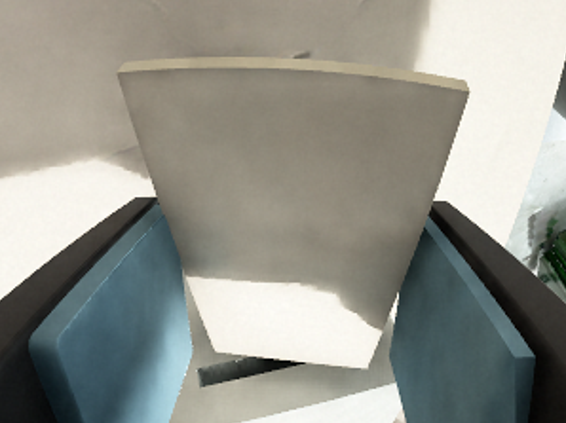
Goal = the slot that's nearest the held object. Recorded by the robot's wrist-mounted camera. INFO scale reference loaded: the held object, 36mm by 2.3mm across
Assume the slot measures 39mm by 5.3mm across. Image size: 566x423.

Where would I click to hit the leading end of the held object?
(290, 356)
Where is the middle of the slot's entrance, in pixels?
(275, 360)
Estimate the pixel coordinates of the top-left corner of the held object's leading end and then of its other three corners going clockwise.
(217, 342), (367, 359), (366, 368), (215, 351)
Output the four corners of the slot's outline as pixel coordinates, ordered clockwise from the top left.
(196, 368), (347, 333), (354, 351), (199, 387)
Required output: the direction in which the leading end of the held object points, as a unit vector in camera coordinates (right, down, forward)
[0.01, 0.48, 0.88]
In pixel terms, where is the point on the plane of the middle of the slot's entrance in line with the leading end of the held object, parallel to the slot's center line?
(291, 364)
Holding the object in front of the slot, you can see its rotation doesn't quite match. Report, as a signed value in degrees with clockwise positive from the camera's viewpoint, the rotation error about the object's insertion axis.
+22 degrees
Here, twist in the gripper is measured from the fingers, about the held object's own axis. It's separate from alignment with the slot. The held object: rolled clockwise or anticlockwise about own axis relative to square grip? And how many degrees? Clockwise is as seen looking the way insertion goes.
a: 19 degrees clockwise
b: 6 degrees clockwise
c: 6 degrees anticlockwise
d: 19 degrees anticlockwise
b
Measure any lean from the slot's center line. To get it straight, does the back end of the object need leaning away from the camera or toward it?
Away from the camera
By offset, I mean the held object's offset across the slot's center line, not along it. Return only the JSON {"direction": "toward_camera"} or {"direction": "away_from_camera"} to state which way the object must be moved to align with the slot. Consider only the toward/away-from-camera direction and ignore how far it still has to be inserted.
{"direction": "away_from_camera"}
